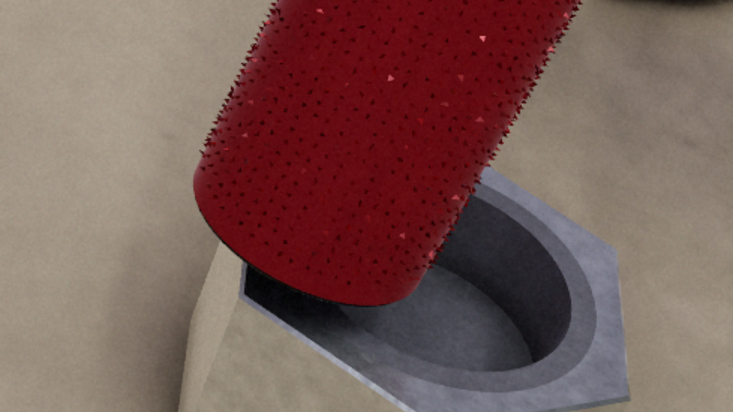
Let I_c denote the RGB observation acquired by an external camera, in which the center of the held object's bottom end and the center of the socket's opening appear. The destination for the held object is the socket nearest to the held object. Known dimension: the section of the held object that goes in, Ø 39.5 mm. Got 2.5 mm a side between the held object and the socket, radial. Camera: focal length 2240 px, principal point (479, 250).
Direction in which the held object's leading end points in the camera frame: [-0.44, 0.76, 0.47]
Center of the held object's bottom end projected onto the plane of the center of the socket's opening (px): (294, 259)
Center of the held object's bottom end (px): (307, 228)
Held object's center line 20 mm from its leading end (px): (361, 123)
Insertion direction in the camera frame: [-0.34, 0.73, 0.60]
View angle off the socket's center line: 52.6°
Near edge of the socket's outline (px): (407, 354)
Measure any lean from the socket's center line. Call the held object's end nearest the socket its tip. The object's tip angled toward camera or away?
toward
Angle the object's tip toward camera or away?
away
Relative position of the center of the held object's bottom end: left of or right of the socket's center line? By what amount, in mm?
21.4 mm left
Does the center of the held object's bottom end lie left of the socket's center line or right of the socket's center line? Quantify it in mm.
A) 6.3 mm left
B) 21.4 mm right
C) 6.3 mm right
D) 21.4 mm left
D
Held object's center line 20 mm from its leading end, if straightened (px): (347, 127)
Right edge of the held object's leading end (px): (417, 285)
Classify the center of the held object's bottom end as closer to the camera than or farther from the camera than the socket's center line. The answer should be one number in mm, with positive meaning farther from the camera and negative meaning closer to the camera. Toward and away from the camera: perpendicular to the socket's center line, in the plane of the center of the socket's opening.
-12.2
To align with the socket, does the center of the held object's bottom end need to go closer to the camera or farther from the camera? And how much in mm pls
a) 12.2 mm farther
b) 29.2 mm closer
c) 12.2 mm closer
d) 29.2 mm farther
a
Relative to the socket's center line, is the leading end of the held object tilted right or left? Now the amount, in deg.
4.5° left
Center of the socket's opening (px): (440, 270)
